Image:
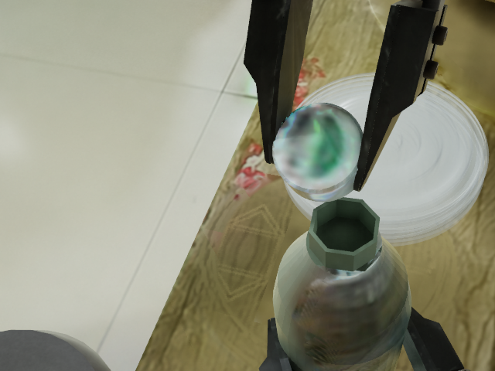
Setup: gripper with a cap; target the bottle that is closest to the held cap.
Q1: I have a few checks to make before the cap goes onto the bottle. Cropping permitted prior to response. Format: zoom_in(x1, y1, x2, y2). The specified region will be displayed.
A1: zoom_in(240, 60, 450, 270)
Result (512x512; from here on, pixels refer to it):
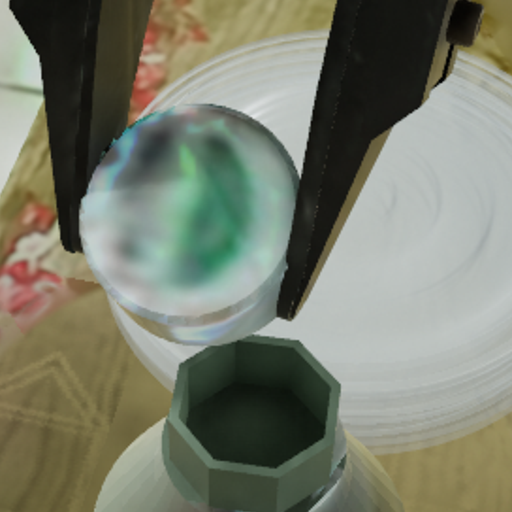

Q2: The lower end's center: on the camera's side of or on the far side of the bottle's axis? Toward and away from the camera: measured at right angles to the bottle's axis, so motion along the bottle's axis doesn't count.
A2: far side

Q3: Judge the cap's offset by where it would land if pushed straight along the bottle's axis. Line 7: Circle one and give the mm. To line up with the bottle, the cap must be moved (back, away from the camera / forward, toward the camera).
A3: Forward, toward the camera, 14.5 mm

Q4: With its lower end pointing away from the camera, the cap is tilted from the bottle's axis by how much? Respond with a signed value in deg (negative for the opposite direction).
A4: 22

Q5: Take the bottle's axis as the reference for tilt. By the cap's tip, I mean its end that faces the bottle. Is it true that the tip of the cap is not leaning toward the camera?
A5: Yes

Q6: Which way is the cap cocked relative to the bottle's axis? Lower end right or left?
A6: right

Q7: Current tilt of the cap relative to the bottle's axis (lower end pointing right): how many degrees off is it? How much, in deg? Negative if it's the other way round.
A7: 9

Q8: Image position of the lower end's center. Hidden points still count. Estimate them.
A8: (205, 241)

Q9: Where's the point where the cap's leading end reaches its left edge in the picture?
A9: (98, 244)

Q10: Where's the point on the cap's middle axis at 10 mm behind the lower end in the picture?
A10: (193, 219)

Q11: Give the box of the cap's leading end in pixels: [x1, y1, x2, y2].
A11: [101, 138, 312, 347]

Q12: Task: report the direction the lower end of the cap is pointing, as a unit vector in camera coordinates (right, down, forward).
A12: [0.27, 0.25, 0.93]

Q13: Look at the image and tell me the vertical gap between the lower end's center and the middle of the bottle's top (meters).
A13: 0.0185

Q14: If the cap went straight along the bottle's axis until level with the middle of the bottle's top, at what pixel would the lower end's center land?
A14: (205, 319)

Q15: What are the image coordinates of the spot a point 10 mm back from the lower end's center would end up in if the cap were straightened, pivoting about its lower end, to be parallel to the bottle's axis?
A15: (205, 193)
